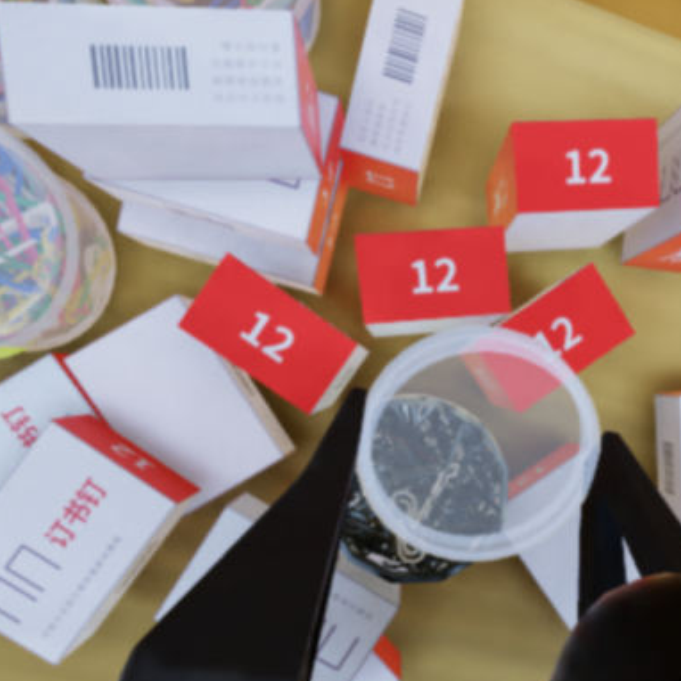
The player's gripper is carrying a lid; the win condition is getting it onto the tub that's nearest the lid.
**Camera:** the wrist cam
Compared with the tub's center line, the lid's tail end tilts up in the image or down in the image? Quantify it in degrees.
Down, 16°
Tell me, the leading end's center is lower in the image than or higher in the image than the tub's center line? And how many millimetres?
Higher, 14.2 mm
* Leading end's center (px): (477, 443)
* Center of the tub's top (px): (416, 493)
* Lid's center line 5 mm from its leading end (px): (479, 451)
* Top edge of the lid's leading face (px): (480, 325)
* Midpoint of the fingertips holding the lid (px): (484, 425)
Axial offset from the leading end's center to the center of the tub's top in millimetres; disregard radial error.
Hard to tell when looking along the axis: roughly 1 to 19 mm. A side view would help.
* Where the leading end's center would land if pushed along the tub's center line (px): (470, 437)
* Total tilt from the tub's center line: 16°
